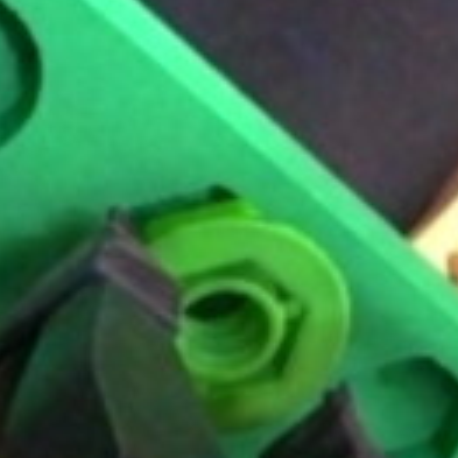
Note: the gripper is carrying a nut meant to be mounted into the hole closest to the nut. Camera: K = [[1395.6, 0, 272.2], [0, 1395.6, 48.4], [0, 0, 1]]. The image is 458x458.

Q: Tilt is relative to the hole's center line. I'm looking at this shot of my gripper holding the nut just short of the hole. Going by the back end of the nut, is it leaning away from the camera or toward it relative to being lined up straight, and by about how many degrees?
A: Toward the camera, 8°

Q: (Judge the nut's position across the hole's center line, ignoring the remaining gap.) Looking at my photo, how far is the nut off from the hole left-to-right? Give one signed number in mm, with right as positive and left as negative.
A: +3 mm

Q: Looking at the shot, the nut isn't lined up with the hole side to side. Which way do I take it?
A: Left

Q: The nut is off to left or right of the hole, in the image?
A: Right
